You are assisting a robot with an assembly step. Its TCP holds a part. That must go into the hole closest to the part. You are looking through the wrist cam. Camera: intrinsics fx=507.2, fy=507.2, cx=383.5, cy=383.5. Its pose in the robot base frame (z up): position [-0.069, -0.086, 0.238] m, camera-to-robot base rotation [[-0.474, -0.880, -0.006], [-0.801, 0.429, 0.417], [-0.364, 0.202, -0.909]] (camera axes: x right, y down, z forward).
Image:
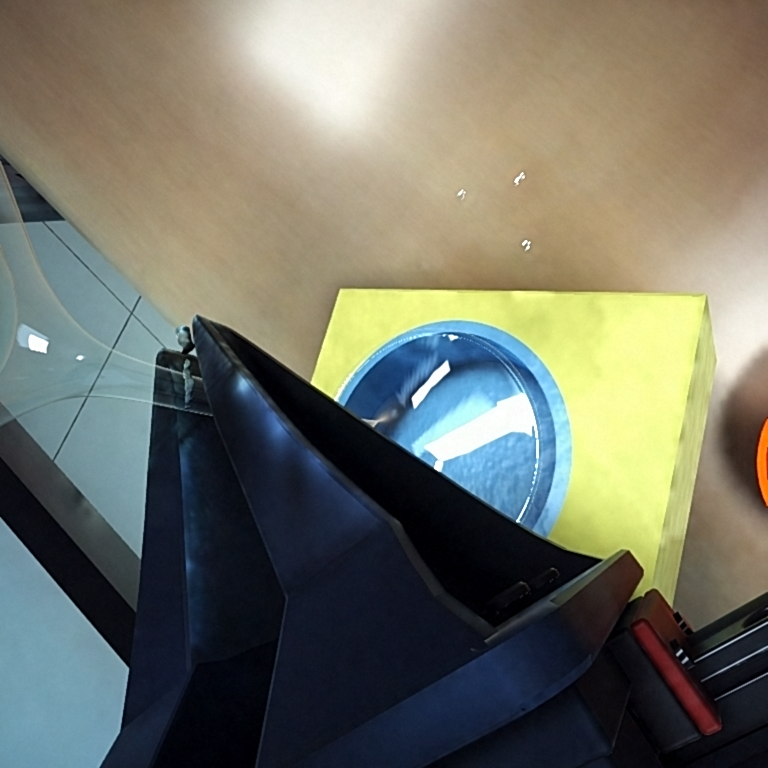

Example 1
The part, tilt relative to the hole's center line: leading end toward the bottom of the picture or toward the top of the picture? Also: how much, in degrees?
up, 3.9°
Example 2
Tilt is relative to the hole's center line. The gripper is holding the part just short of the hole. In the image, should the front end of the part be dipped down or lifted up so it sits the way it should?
down
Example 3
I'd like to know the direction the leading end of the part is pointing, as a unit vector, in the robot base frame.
[-0.45, 0.00, -0.89]
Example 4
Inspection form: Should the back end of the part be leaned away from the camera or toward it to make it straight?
The back end should be leaned 3.1° away from the camera.
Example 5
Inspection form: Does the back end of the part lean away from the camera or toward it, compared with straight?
The back end leans 3.1° toward the camera.
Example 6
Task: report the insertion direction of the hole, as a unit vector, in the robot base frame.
[-0.53, 0.00, -0.85]
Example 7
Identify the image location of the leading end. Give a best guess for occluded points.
(418, 448)
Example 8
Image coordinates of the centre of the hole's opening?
(427, 450)
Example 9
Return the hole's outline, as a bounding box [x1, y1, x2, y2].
[329, 332, 555, 587]
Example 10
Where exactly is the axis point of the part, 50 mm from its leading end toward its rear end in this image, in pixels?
(311, 424)
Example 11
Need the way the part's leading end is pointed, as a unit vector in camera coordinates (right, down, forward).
[0.54, 0.21, 0.81]
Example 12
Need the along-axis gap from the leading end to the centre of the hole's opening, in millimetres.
4.5 mm
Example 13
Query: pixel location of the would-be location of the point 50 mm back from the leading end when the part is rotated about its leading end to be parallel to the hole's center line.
(308, 407)
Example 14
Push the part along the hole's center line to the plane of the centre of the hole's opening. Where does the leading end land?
(426, 451)
